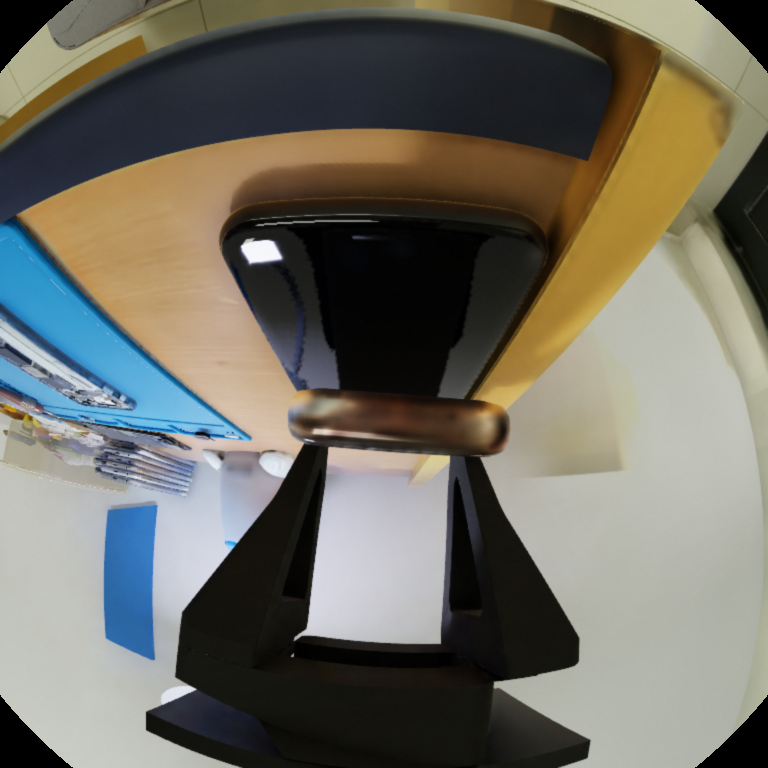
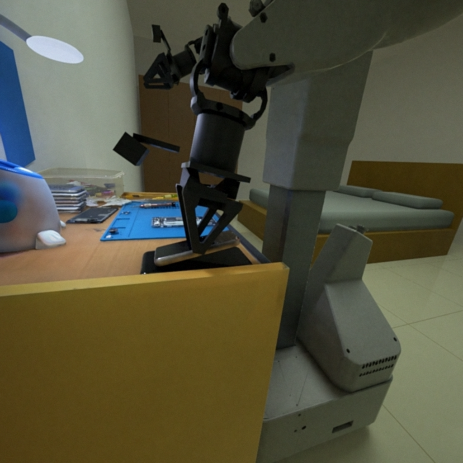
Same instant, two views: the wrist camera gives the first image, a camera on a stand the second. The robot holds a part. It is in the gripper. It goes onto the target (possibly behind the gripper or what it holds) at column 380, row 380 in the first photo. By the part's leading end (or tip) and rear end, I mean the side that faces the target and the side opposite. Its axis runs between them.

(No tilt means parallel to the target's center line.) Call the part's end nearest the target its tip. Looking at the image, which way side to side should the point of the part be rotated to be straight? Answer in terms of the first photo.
Left
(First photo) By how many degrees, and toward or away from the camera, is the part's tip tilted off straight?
13 degrees, toward the camera.
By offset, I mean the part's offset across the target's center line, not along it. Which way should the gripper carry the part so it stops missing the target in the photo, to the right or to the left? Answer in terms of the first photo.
It should carry it to the left.
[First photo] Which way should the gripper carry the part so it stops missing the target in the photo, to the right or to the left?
It should carry it to the left.
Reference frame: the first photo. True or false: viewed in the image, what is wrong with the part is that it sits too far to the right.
True
